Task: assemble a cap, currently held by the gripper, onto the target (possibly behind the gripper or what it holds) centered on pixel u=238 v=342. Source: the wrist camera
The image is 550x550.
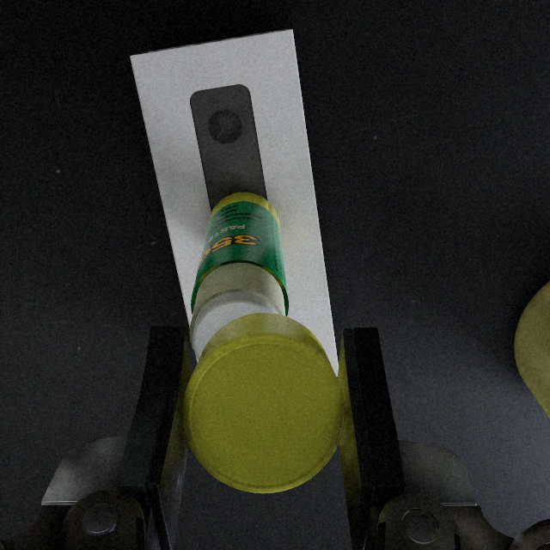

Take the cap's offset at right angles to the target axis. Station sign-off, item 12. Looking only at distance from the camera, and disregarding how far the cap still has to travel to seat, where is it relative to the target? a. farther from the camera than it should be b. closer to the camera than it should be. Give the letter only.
b

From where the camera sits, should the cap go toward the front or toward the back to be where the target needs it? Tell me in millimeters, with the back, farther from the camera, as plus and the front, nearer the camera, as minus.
+5.4 mm

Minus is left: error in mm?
6.5 mm

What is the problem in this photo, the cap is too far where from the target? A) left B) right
B

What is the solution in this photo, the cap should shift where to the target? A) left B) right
A

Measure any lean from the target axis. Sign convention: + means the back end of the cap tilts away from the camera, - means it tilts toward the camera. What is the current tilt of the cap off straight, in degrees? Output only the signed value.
-17

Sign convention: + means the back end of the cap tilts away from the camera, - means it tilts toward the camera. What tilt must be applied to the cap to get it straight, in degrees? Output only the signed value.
+17

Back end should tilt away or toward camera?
away
